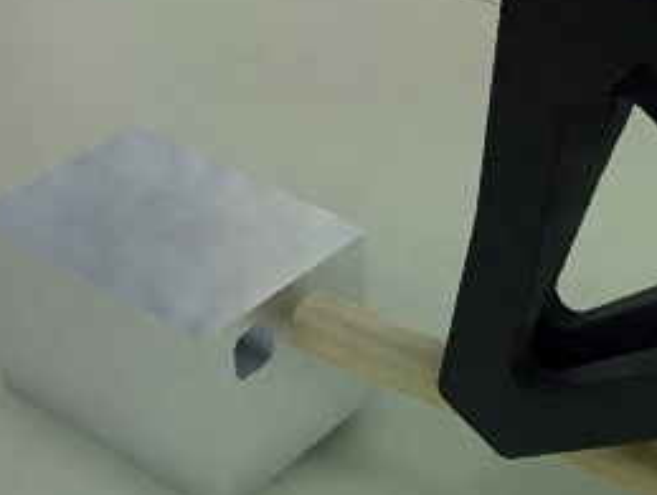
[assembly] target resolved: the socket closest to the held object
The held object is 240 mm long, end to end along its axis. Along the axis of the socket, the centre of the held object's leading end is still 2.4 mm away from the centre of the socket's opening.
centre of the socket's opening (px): (254, 349)
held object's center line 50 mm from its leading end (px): (615, 447)
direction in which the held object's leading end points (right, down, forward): [-0.87, -0.37, 0.32]
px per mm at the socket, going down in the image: 6.9
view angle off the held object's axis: 64.6°
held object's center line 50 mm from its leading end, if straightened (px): (594, 463)
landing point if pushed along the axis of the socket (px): (292, 311)
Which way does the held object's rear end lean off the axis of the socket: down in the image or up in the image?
up
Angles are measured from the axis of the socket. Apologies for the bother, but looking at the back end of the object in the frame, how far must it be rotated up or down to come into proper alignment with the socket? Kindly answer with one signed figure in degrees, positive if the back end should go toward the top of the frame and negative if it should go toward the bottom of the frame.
-3.9°
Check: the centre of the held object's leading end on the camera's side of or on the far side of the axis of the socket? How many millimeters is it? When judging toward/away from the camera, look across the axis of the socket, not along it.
far side, 4 mm
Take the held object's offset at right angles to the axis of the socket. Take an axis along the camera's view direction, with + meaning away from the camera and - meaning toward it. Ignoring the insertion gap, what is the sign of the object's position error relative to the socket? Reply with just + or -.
+
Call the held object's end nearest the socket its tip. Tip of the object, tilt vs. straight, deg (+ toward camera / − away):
6.9°
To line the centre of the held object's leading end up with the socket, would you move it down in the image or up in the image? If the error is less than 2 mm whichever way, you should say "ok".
down
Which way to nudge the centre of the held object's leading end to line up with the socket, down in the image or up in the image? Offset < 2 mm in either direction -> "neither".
down
